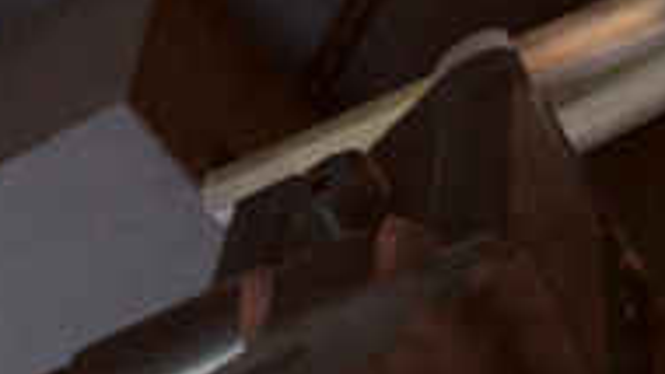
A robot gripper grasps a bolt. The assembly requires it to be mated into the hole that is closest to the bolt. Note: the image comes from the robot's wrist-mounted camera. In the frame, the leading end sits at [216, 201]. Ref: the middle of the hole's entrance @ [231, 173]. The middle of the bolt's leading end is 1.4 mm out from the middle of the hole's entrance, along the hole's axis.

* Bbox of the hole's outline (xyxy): [211, 142, 251, 205]
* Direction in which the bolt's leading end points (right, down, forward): [-0.81, 0.40, 0.42]
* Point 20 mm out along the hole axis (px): [415, 80]
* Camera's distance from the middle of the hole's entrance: 16.6 cm
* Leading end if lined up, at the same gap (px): [243, 167]
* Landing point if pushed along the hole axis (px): [204, 207]

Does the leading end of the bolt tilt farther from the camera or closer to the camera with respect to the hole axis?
Farther

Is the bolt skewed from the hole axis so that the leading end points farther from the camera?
Yes

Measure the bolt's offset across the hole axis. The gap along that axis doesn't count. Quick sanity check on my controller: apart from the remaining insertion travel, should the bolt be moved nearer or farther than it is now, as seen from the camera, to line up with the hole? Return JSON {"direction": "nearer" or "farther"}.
{"direction": "farther"}

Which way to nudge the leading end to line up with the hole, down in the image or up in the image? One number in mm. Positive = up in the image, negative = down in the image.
2

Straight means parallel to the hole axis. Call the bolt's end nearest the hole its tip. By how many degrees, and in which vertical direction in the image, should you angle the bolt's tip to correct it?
3° down

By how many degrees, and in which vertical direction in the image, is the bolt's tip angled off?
3° up
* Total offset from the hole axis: 8 mm
